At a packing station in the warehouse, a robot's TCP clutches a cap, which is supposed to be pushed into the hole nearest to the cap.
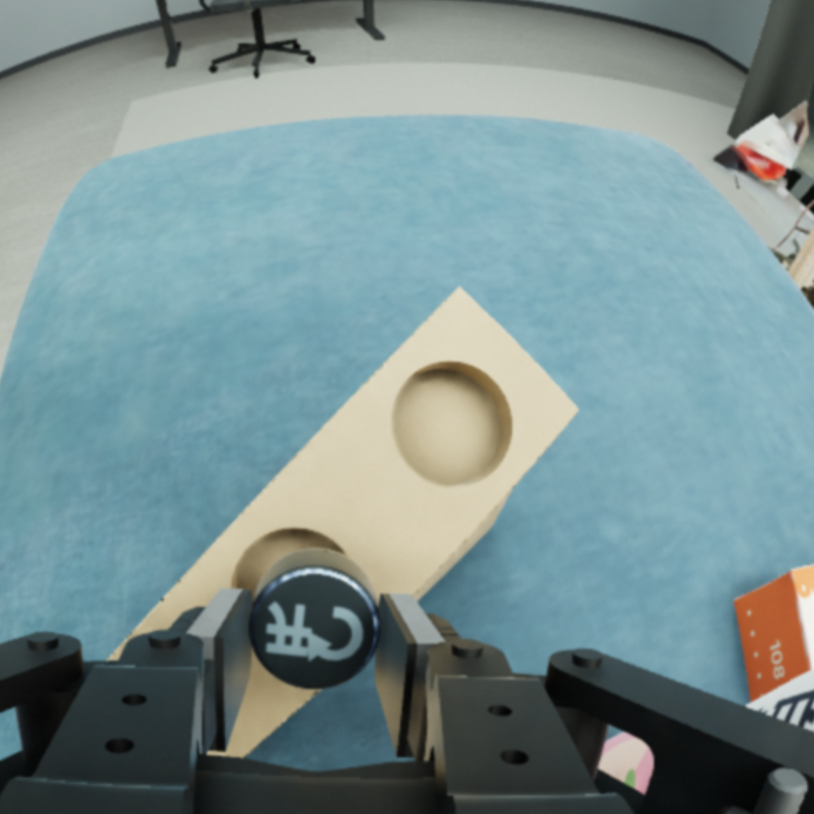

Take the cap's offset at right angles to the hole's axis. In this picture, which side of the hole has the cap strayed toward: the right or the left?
It has strayed toward the right.
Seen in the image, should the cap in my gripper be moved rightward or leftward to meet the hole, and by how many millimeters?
Leftward, 5.7 mm
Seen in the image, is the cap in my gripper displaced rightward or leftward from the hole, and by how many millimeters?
Rightward, 5.7 mm
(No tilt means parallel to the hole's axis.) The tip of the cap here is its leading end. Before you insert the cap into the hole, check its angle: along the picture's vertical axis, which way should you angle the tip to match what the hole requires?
Down
